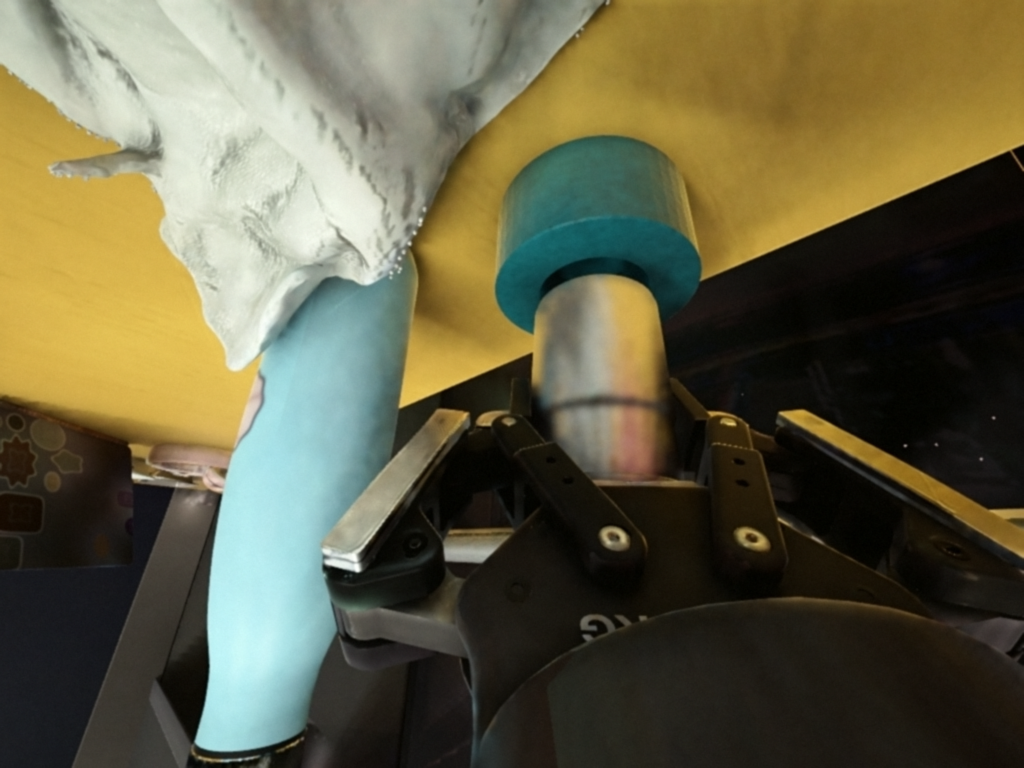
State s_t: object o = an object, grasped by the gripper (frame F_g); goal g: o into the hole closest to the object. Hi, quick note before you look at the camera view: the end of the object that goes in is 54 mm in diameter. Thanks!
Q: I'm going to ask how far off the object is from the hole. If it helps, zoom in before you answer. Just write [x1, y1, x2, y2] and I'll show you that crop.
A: [310, 60, 800, 550]
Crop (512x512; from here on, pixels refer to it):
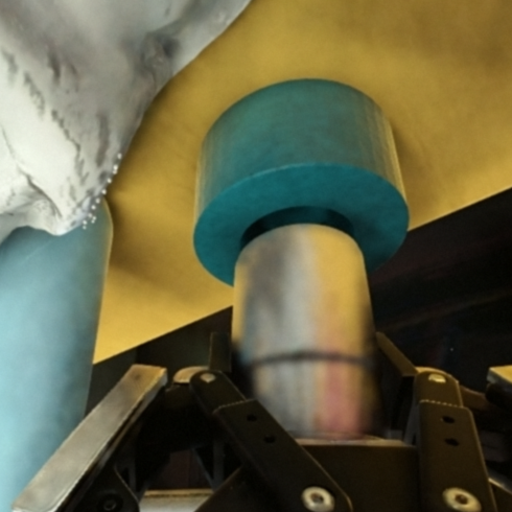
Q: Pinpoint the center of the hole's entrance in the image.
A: (296, 245)
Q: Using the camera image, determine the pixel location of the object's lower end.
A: (296, 260)
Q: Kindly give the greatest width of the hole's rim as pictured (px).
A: 117
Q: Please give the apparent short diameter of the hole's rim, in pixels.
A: 69
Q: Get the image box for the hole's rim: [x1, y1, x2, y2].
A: [239, 205, 356, 276]
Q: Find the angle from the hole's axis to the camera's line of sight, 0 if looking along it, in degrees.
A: 53.9
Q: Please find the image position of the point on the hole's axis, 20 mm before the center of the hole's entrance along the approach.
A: (298, 281)
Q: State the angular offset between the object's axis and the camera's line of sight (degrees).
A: 52.9
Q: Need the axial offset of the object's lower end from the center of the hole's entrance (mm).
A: 18.1
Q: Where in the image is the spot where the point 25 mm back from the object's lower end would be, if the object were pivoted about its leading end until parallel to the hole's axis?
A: (300, 311)
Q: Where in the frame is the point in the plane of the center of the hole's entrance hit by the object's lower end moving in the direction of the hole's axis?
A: (294, 227)
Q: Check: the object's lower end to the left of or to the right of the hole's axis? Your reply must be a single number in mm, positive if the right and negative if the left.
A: -0.2
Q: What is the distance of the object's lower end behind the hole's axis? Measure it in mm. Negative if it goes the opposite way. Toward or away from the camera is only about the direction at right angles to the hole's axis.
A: -14.0
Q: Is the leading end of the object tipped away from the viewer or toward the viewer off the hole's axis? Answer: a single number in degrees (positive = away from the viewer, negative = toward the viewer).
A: 3.0
